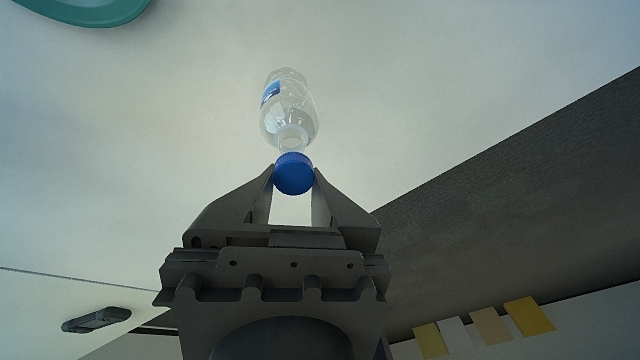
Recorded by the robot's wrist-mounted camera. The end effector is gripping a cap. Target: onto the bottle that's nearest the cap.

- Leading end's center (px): (293, 169)
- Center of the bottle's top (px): (292, 147)
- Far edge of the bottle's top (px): (292, 158)
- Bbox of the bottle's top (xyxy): [278, 135, 305, 158]
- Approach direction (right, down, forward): [-0.15, -0.69, 0.71]
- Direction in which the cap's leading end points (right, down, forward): [-0.11, -0.53, 0.84]
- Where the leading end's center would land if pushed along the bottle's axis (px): (291, 145)
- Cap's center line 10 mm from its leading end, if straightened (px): (294, 178)
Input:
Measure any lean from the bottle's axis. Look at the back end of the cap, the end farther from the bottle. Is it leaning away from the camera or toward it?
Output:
Toward it
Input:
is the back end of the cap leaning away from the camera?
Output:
no
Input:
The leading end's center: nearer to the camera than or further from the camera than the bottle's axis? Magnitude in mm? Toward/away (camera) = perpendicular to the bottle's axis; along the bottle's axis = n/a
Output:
2.2 mm nearer
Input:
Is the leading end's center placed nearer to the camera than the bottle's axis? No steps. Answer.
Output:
Yes
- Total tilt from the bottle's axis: 13°
